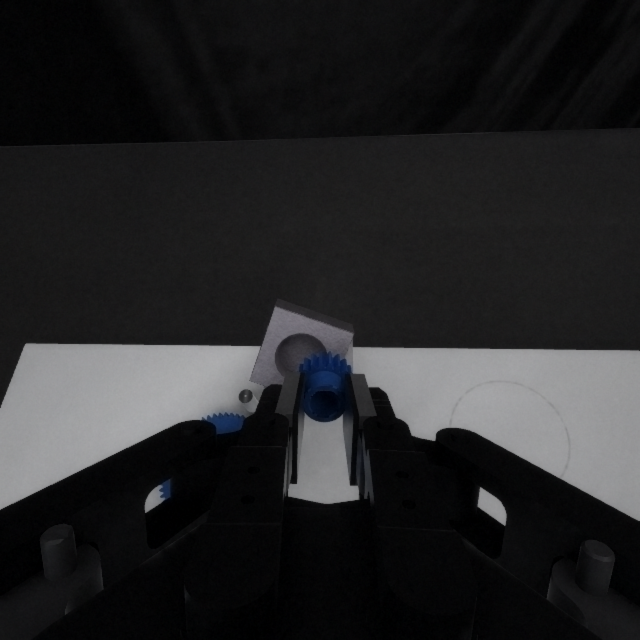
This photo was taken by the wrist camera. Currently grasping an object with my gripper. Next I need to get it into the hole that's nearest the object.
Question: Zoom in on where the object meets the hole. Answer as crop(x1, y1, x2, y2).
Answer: crop(200, 270, 390, 460)
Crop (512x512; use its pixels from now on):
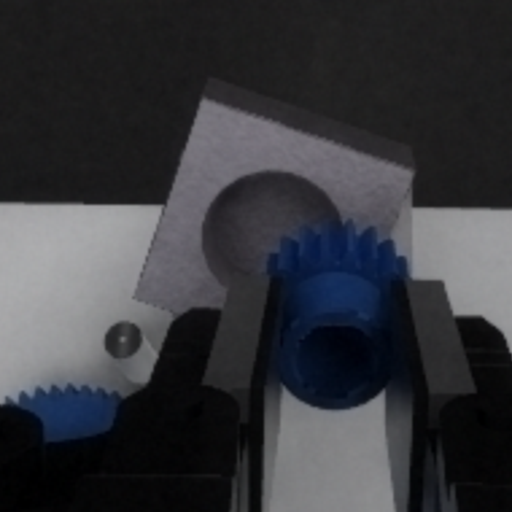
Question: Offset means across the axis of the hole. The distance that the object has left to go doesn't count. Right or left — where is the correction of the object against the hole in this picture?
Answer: Left
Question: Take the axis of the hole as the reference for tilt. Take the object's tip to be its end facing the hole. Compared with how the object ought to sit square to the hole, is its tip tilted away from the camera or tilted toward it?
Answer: Toward it
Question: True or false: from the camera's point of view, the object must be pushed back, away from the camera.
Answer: True
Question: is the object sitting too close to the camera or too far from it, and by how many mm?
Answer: too close to the camera, 0.8 mm
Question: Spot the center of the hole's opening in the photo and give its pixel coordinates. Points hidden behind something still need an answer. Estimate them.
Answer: (272, 239)
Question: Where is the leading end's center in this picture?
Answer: (335, 287)
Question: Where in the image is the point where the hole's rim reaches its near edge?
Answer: (276, 170)
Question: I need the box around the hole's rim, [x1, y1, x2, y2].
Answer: [201, 170, 344, 305]
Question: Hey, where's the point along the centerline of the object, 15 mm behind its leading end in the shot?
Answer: (336, 340)
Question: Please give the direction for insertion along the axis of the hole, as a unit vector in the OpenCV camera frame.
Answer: [0.00, -0.25, 0.97]
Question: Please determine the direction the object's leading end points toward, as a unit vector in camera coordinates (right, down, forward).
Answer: [0.01, -0.35, 0.94]
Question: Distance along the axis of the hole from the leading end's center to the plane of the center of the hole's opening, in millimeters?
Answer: 21.7 mm
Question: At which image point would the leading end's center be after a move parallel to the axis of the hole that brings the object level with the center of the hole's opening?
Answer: (334, 237)
